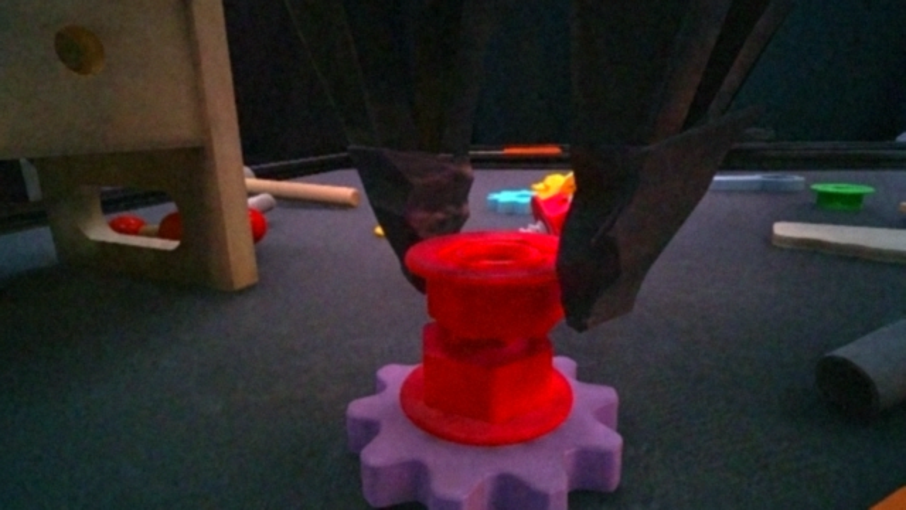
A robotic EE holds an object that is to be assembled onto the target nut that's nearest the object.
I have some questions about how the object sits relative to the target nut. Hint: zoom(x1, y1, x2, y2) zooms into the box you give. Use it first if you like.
zoom(390, 180, 650, 440)
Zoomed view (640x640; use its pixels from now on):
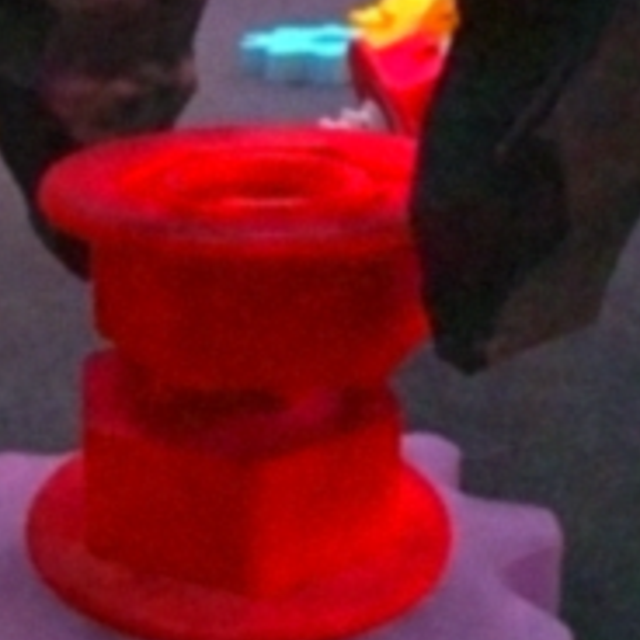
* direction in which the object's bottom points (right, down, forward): [0.02, 0.97, 0.25]
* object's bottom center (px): [264, 326]
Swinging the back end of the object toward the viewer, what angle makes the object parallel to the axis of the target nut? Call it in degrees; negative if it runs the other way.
0
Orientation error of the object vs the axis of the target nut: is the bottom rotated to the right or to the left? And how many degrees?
0 deg
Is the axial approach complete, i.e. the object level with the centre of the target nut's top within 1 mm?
no
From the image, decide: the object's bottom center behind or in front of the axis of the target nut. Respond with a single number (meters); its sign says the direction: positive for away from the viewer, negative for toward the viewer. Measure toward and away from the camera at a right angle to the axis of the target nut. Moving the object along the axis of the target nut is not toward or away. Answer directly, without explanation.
+0.0007
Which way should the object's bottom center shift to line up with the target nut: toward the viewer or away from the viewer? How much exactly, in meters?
toward, 0.0007 m
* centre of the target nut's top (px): [236, 381]
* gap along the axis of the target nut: 0.0044 m
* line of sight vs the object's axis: 69 deg
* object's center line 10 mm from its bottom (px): [264, 205]
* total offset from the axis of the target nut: 0.0024 m
